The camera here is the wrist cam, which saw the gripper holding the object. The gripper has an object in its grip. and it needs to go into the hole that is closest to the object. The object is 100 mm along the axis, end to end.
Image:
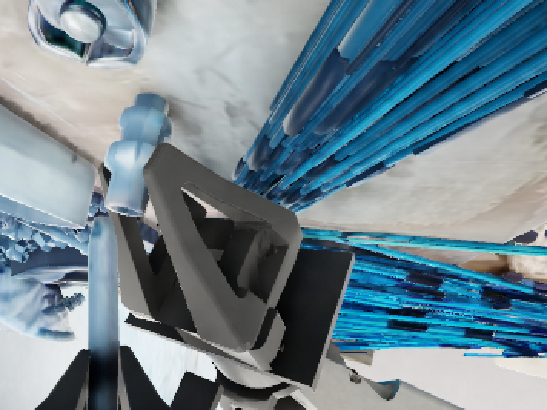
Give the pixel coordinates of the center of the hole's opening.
[124, 210]

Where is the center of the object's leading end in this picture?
[102, 219]

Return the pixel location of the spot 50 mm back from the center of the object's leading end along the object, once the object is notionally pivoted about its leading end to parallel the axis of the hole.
[69, 355]

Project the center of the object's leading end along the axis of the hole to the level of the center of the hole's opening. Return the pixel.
[105, 206]

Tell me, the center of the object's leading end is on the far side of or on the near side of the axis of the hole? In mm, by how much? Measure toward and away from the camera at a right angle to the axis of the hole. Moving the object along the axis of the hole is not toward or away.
Hard to tell from this view: probably between 2.0 mm to the near side and 9.0 mm to the far side. I'd look again from closer, or from another side.

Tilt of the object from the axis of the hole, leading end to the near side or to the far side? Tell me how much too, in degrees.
far side, 12 degrees

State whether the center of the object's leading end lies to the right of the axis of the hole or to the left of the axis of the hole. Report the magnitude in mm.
left, 7.0 mm

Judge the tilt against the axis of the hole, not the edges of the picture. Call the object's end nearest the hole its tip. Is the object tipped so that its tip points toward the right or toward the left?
Its tip points toward the left.
